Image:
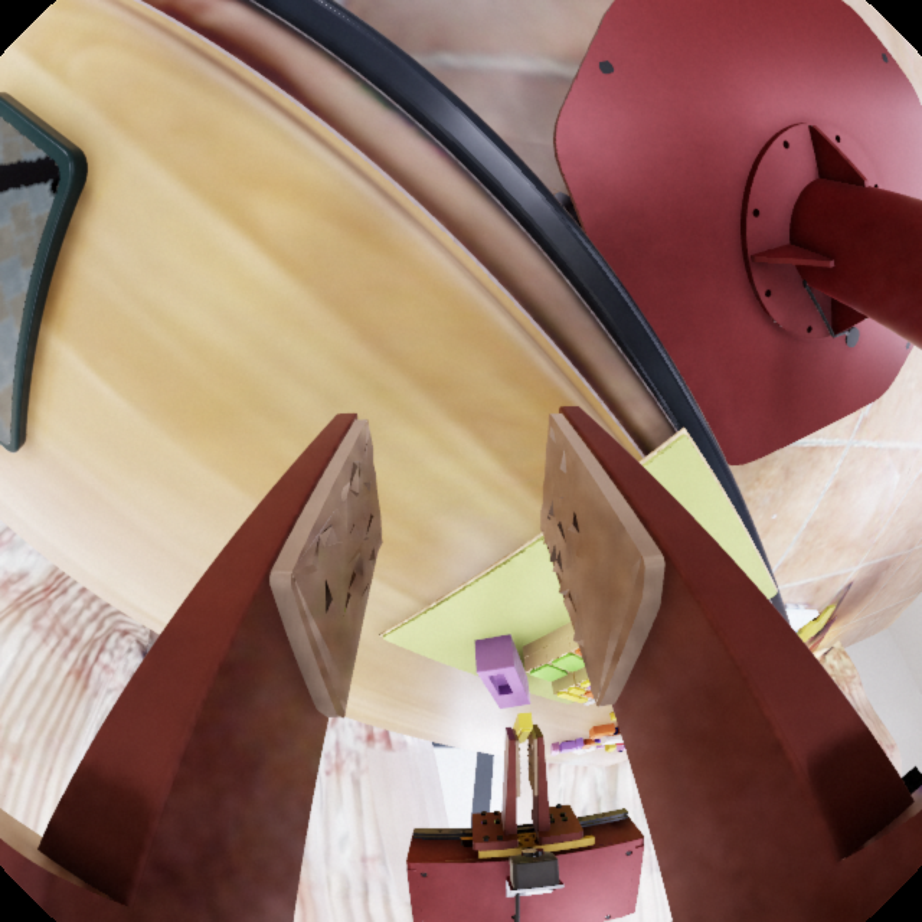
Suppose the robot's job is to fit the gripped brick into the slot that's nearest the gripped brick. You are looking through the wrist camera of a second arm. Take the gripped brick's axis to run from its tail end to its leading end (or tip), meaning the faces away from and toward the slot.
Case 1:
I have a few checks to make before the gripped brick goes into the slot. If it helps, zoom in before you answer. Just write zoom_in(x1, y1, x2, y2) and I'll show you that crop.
zoom_in(440, 640, 590, 790)
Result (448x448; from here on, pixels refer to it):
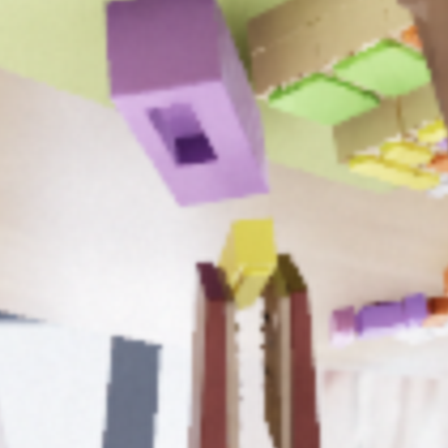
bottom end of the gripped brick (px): (243, 241)
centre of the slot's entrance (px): (183, 136)
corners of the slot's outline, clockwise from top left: (143, 110), (189, 102), (218, 160), (177, 167)
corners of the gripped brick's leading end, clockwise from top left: (232, 220), (272, 217), (252, 260), (216, 263)
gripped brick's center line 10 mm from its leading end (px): (247, 286)
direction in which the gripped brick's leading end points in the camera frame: [-0.03, -0.62, 0.79]
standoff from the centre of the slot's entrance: 18.1 mm
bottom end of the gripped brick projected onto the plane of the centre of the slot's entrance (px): (234, 163)
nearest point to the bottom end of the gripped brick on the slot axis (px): (190, 219)

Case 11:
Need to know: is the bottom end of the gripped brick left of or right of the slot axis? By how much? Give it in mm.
right, 9.9 mm

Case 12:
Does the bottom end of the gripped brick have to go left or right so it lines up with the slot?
left

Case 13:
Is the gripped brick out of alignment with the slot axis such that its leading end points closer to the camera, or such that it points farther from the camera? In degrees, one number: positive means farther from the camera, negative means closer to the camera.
-1.3

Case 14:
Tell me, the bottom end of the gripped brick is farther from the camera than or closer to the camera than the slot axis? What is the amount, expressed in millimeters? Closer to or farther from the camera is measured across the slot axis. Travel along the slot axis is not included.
Unclear from this view: somewhere between 15.0 mm farther and 26.0 mm farther. I'd look again from closer, or from another side.

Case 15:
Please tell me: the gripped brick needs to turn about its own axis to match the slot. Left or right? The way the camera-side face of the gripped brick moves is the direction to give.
left
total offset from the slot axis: 21.2 mm
